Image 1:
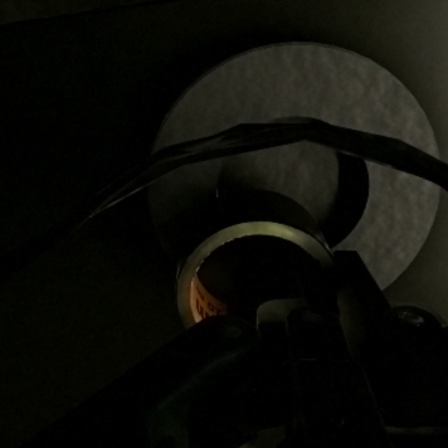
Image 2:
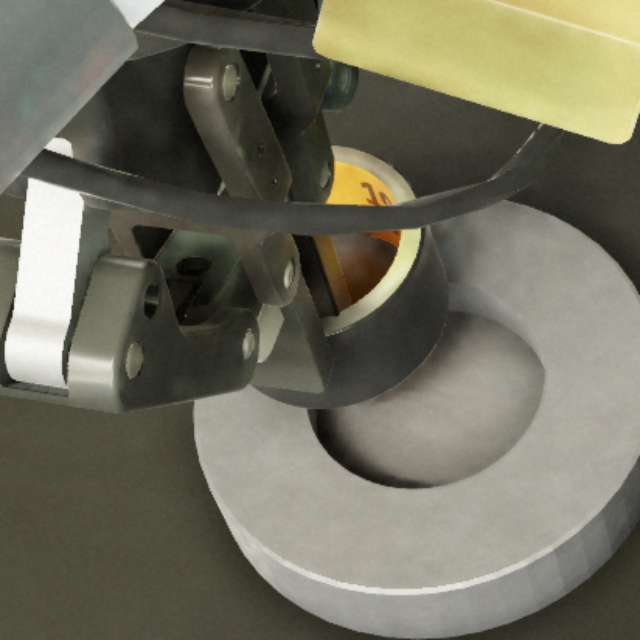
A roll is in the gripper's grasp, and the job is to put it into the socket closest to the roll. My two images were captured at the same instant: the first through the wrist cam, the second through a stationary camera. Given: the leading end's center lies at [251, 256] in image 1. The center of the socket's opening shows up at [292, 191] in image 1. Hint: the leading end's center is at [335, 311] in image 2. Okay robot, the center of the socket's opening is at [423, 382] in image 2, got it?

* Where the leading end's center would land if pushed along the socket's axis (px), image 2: [337, 315]
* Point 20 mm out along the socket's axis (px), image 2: [405, 326]
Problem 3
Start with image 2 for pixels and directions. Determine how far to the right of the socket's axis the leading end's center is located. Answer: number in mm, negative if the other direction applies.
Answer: -12.0
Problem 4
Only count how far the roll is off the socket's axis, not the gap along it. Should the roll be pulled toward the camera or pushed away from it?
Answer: pulled
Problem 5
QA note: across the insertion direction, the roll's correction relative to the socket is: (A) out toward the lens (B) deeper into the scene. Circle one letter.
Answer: A
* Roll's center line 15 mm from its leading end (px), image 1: [254, 278]
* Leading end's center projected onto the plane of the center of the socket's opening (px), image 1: [251, 254]
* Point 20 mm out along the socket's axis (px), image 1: [301, 212]
